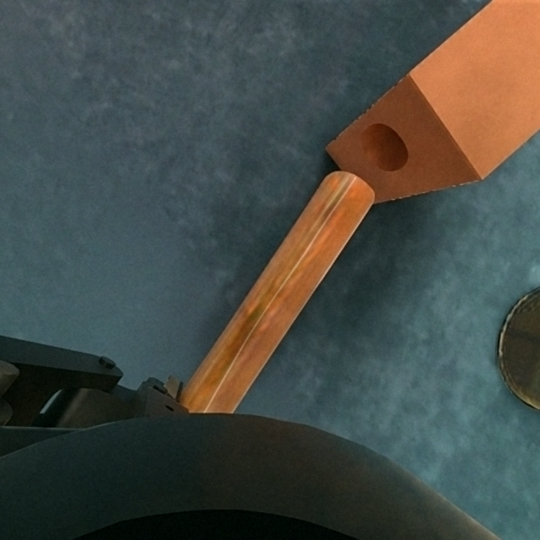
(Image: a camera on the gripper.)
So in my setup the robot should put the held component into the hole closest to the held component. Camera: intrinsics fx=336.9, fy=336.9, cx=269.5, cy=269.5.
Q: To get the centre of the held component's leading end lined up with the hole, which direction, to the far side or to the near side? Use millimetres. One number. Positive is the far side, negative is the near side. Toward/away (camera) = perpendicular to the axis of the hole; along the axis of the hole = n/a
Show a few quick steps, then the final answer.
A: Leading end at [350, 187], hole at [382, 148]
Gap along the axis ≈ 23.6 mm
Pushed straight in, it lands at [392, 150]
Its miss has a component of 6.1 px to the near side
Scale that way ≈ 1.27 px/mm
Offset = 6.1 / 1.27 = 4.8 mm
=> 4.8

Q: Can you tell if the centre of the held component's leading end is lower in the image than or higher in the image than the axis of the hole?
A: Lower

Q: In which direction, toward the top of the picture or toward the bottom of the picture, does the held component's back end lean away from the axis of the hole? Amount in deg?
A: Down, 15 degrees

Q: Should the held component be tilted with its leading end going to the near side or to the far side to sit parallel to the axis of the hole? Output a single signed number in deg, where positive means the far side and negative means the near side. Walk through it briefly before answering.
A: If it were straight, the held component would be seen about 69° from end-on
It's seen about 67° from end-on
Its back end leans 69 - 67 = 2° to the near side, so its leading end points to the far side
=> -2

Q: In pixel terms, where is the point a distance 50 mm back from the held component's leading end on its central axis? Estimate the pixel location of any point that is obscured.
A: [283, 288]

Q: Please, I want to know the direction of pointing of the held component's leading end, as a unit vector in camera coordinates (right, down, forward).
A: [0.55, -0.83, 0.07]

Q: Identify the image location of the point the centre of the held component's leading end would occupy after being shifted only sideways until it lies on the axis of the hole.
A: [342, 184]
